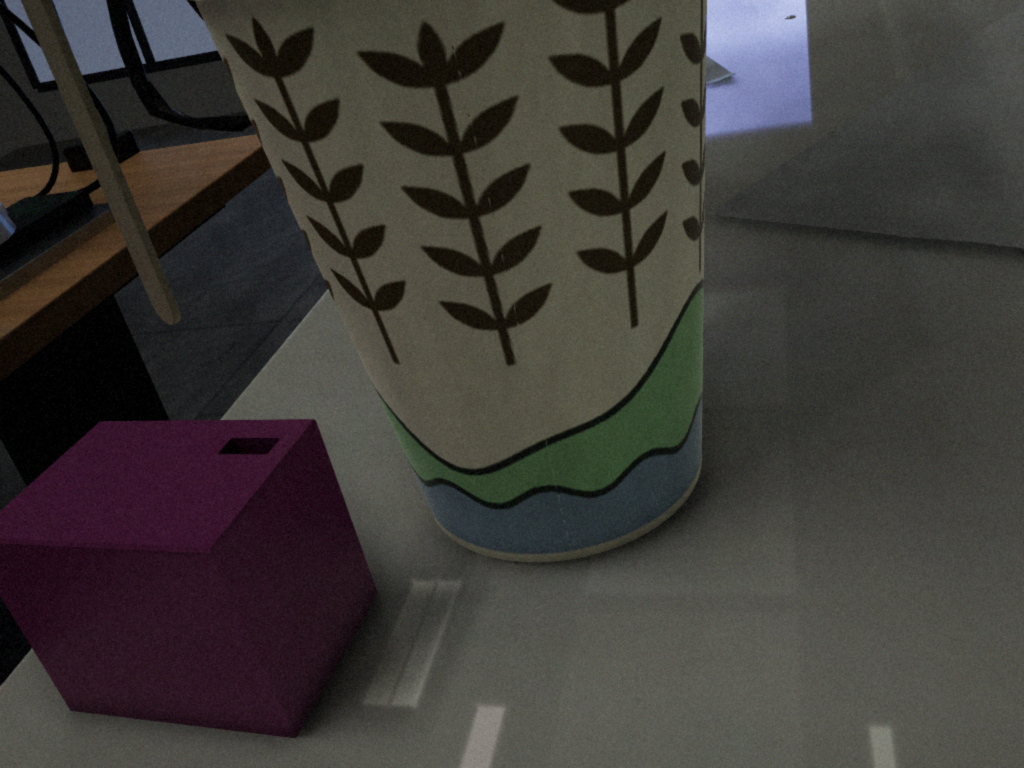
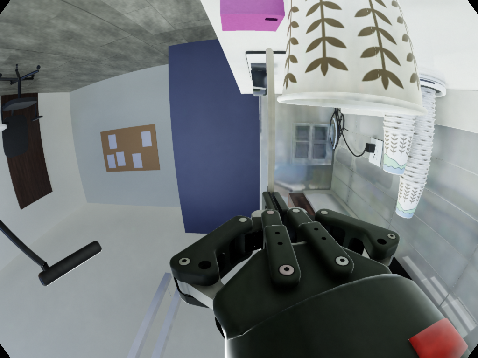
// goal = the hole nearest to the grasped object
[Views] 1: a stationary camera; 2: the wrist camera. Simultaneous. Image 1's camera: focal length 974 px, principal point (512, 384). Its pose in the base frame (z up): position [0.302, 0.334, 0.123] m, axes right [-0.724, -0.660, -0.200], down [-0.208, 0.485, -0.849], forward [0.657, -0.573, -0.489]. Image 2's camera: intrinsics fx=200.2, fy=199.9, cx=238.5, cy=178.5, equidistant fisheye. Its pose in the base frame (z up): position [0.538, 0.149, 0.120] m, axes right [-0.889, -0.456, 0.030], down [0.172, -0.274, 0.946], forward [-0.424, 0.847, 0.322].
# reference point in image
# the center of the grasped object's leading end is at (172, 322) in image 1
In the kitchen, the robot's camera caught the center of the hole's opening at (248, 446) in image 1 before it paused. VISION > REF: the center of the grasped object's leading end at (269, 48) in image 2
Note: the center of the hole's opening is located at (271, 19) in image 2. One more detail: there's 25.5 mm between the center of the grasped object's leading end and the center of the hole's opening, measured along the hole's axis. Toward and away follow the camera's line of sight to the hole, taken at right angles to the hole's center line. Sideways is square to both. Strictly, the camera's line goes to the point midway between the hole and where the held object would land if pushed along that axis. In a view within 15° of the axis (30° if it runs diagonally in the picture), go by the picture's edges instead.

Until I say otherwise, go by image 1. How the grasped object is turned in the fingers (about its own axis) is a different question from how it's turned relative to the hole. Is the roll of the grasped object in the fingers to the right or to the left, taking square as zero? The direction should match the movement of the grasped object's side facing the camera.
left
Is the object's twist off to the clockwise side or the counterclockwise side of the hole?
clockwise
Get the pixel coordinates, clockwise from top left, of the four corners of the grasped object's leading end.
(160, 321), (167, 318), (184, 324), (177, 328)
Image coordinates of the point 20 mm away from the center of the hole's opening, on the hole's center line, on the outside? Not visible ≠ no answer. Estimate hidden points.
(207, 344)
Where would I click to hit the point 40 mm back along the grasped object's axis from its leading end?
(63, 67)
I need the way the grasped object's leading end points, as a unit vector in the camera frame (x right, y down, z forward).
[0.20, 0.85, 0.49]
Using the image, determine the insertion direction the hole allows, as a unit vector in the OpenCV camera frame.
[0.20, 0.85, 0.49]
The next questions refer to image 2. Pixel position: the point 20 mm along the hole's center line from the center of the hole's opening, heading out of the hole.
(273, 40)
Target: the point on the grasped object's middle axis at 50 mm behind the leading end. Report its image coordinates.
(271, 109)
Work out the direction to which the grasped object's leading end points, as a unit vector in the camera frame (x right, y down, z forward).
[-0.03, -0.94, -0.33]
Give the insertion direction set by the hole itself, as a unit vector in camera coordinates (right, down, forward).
[-0.03, -0.95, -0.32]
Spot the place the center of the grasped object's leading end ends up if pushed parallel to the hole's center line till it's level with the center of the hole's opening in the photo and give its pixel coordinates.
(267, 20)
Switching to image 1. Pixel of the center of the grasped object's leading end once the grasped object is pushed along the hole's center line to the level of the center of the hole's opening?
(227, 454)
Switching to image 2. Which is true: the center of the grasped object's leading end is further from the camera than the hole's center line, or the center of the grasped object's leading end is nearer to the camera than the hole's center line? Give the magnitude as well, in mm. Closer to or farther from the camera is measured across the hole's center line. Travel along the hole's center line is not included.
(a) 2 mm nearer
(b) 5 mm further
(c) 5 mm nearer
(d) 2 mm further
d
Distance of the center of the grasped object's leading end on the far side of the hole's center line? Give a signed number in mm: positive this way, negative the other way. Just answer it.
2
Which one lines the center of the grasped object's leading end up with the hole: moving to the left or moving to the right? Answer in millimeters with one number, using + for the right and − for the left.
3
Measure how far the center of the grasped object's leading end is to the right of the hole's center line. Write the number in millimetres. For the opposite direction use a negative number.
-3
